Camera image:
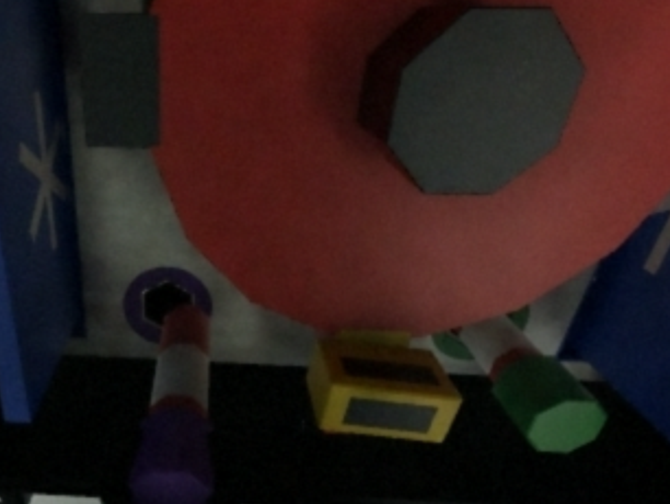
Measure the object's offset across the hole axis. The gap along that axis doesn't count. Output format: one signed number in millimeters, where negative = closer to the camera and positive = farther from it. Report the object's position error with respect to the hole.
-2.5
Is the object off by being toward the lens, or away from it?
Toward the lens, 2.5 mm.
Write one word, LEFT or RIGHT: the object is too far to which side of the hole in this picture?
RIGHT
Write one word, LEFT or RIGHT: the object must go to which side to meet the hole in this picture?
LEFT
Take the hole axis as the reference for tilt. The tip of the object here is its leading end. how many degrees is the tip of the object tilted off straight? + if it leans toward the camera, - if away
+2°
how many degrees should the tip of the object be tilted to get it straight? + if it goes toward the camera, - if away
-2°
